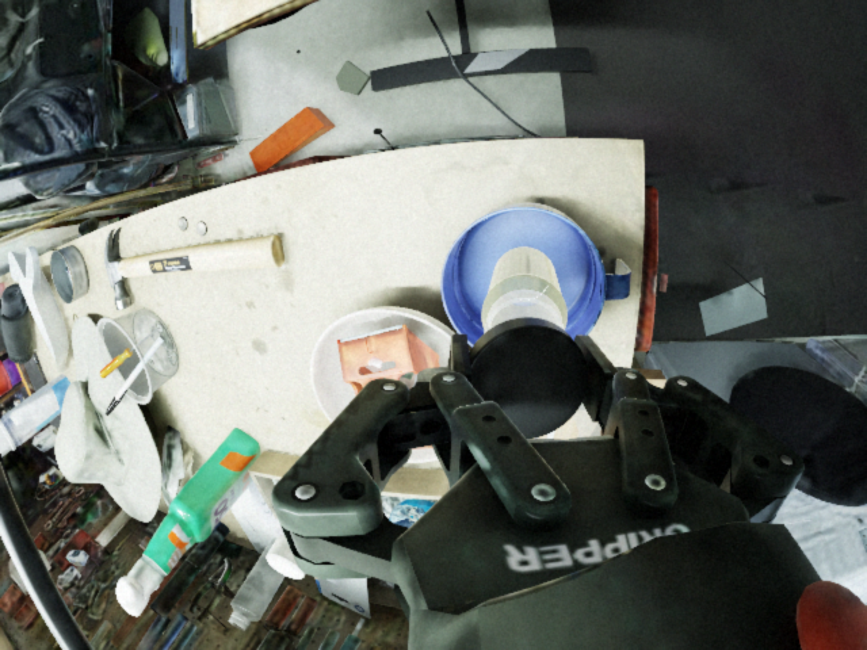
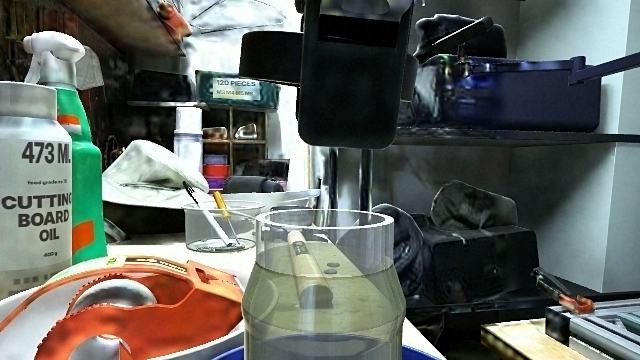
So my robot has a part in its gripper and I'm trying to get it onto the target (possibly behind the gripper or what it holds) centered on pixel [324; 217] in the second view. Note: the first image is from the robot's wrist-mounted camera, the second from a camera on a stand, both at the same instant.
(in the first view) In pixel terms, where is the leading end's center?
(523, 375)

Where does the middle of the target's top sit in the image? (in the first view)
(524, 335)

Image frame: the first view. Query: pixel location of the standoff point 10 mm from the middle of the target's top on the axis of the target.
(524, 344)

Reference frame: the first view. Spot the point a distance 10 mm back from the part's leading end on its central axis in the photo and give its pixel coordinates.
(527, 386)

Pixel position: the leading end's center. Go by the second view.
(325, 89)

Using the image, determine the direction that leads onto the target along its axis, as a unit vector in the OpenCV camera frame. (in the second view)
[-0.01, 1.00, 0.04]

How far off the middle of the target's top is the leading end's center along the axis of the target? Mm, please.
37.3 mm

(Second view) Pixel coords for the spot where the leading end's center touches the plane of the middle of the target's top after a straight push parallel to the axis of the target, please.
(323, 217)

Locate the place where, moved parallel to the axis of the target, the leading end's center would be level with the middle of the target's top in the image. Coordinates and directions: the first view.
(524, 336)

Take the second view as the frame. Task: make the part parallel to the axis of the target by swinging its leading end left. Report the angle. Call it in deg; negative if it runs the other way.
-7

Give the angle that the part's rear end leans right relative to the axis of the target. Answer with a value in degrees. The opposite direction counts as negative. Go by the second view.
7

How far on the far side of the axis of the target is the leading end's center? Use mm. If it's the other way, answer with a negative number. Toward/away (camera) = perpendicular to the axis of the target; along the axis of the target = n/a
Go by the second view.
-0.1

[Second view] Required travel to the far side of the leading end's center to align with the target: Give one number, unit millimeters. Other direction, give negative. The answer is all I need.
0.1

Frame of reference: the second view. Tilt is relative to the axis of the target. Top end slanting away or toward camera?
toward

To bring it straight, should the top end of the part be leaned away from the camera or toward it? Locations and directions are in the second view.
Lean it 10 degrees away from the camera.
